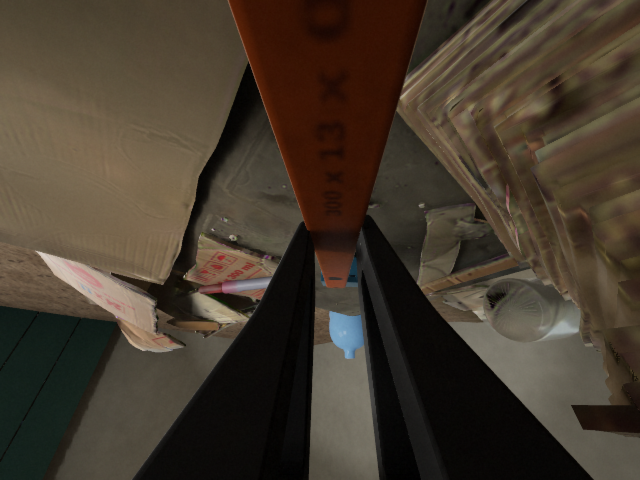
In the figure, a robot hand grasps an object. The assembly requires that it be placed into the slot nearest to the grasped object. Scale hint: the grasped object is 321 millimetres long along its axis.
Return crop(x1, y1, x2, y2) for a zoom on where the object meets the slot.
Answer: crop(300, 240, 400, 340)
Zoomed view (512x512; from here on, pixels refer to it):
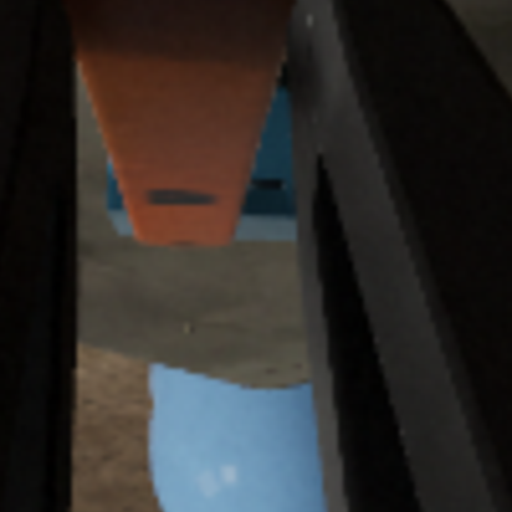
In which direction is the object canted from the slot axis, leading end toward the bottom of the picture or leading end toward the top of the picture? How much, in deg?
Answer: down, 1 degree
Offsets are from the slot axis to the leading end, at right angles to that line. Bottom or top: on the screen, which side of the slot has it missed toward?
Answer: bottom
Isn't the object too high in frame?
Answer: No
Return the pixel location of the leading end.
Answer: (184,244)
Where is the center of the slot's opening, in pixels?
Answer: (238,183)
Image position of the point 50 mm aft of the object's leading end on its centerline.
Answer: (182,197)
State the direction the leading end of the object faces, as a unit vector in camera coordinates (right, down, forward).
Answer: [0.07, 0.31, 0.95]
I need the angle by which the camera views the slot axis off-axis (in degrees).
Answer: 9 degrees
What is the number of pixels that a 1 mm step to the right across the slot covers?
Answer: 6.3
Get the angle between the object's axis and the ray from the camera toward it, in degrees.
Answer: 6 degrees
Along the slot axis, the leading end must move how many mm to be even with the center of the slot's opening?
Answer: Can't tell exactly from nearly end-on: roughly 0 to 13 mm. A look from the side would help.
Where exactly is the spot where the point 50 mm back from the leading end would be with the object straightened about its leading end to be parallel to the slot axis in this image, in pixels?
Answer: (180,202)
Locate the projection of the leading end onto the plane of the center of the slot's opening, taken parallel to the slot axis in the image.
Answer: (184,245)
